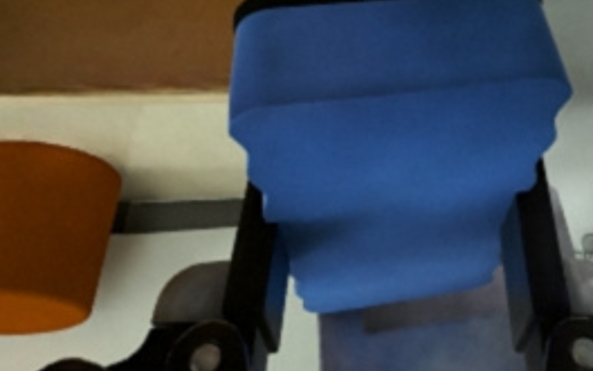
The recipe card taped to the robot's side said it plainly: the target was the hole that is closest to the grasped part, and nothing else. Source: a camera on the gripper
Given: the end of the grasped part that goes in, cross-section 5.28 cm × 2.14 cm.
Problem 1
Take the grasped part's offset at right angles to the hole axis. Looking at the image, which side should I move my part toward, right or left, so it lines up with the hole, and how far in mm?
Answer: Right, 16.4 mm
